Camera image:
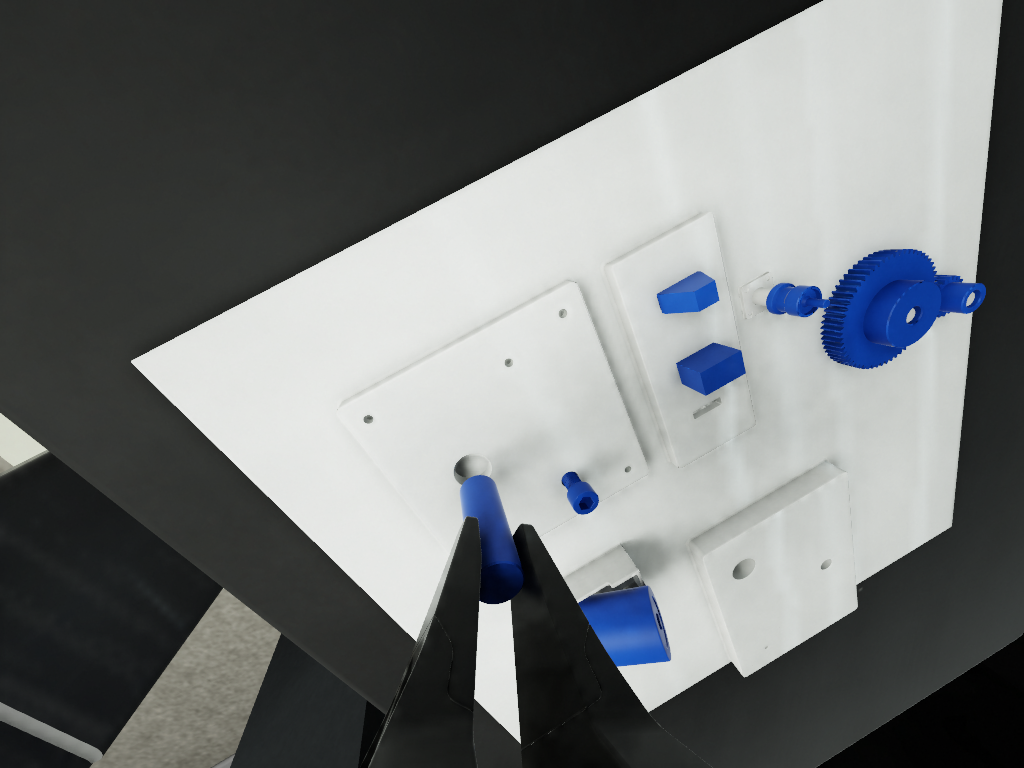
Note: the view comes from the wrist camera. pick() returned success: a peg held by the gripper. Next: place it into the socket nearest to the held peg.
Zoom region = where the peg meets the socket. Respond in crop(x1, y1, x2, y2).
crop(390, 420, 610, 640)
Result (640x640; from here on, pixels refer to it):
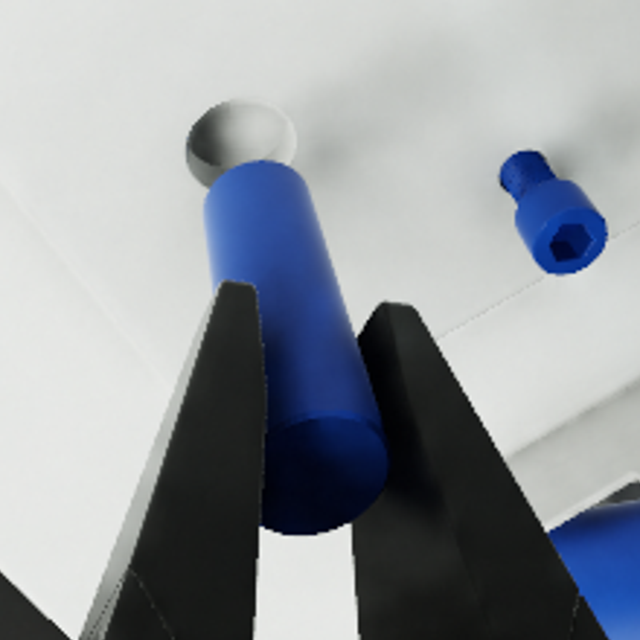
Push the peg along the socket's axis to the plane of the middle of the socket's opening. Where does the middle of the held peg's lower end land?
(246, 160)
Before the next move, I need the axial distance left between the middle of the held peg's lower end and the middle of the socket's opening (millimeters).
12
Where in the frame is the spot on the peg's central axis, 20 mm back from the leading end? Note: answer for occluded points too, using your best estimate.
(276, 294)
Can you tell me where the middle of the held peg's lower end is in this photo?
(257, 207)
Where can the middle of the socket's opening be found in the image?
(241, 147)
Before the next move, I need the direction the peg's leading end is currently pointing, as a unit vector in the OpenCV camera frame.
[-0.21, -0.28, 0.94]
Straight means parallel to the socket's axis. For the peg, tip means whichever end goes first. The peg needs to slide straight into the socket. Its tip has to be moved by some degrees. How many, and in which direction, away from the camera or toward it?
3 degrees, toward the camera.
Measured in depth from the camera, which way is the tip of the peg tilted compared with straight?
Away from the camera
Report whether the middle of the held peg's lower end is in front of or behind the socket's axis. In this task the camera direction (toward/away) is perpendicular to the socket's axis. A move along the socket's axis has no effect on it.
behind
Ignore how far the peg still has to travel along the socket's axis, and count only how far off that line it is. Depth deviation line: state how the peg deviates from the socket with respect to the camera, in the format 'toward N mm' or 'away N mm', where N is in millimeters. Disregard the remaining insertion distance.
away 2 mm
